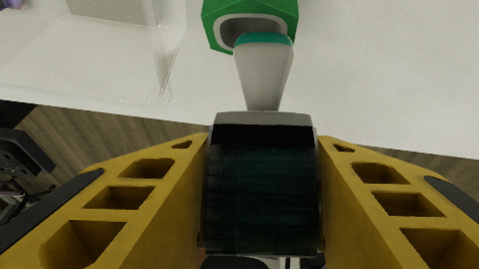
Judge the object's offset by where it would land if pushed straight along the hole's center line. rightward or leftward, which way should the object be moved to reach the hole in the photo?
leftward
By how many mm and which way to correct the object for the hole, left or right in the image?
6.3 mm left
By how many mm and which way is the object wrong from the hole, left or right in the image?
6.3 mm right
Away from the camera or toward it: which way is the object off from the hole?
away
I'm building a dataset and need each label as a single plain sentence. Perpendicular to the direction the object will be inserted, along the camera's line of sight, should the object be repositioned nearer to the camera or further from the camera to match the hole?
It should be repositioned nearer to the camera.
